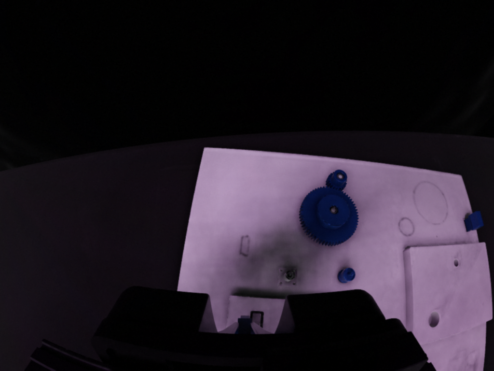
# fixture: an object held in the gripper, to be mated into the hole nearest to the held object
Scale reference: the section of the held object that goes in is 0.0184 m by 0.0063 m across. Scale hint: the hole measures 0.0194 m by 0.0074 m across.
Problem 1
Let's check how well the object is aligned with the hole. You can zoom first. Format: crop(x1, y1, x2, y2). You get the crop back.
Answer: crop(180, 270, 280, 370)
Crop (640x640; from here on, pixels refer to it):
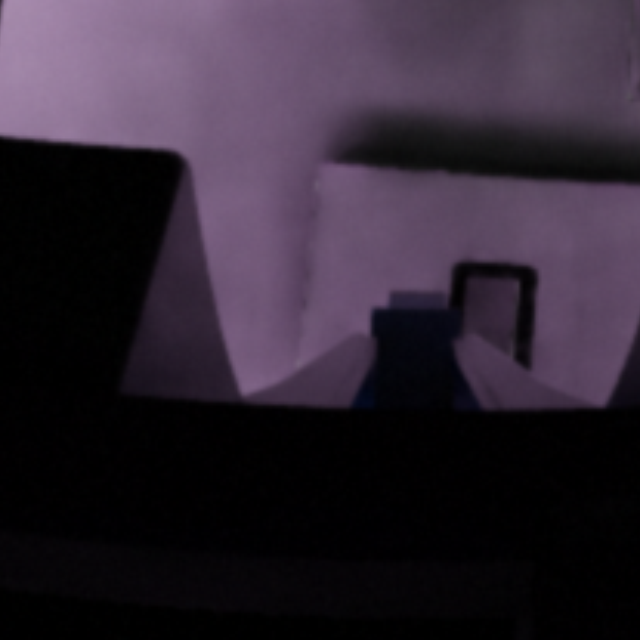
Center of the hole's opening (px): x=487, y=345
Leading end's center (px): x=417, y=366
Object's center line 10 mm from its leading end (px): x=415, y=395
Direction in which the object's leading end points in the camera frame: [0.01, 0.26, 0.97]
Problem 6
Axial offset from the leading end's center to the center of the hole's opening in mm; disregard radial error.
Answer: Hard to tell when looking along the axis: roughly 29 to 52 mm. A side view would settle it.
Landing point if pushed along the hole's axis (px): x=419, y=340
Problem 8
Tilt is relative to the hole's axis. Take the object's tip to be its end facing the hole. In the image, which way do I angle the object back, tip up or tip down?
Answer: Tip down
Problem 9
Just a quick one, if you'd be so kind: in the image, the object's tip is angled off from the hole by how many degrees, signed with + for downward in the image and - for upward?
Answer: -13°
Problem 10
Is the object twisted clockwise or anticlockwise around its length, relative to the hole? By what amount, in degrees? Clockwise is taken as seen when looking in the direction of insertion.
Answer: Anticlockwise, 4°
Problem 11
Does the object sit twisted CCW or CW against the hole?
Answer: It sits twisted 4° CCW.
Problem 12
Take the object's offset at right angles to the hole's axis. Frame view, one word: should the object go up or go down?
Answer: down
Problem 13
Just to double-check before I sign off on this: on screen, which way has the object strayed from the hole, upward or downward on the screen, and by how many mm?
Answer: Upward, 1 mm
